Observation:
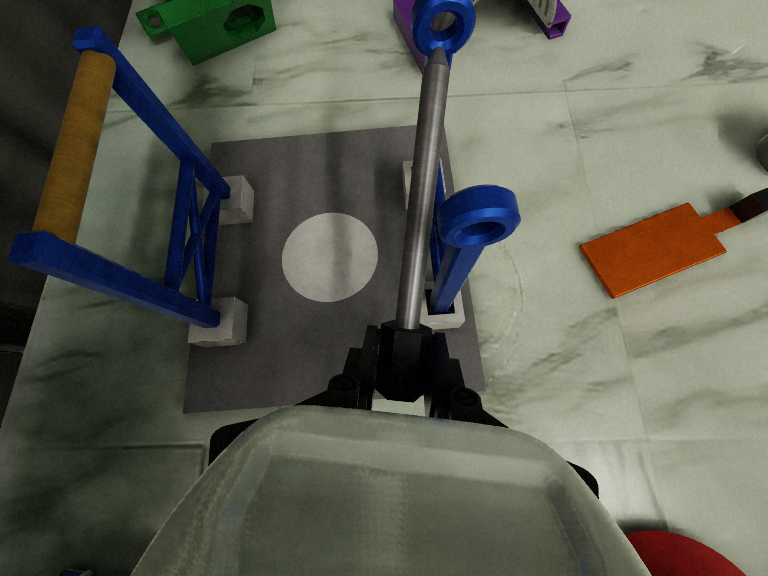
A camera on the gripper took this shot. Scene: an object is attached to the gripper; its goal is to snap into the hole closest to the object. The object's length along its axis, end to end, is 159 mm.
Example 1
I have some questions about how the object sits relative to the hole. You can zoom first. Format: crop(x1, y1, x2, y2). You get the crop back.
crop(360, 0, 550, 190)
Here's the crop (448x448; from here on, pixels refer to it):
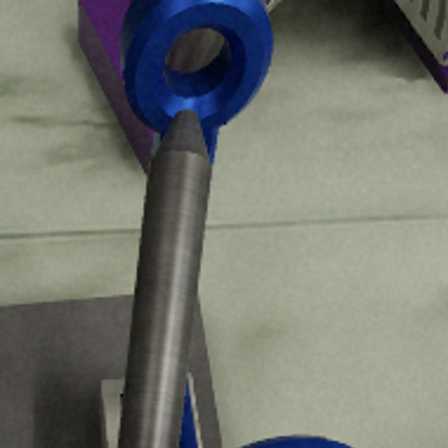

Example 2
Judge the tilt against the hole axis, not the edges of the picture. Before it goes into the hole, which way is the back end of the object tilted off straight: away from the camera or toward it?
The back end is tilted 22° away from the camera.

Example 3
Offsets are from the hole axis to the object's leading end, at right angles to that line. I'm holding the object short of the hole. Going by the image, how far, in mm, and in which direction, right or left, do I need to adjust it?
3.4 mm, right

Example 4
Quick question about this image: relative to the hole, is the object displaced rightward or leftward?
It's displaced leftward.

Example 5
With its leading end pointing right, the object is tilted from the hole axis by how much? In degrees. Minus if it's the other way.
17

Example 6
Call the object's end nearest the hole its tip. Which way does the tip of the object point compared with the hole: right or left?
Right
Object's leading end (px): [186, 114]
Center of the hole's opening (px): [198, 74]
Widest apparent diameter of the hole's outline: 99 px
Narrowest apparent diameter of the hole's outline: 78 px
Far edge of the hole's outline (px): [205, 114]
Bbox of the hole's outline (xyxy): [154, 27, 243, 116]
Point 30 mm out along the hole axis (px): [219, 195]
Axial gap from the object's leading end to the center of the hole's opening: 9.0 mm
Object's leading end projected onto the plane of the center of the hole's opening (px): [180, 79]
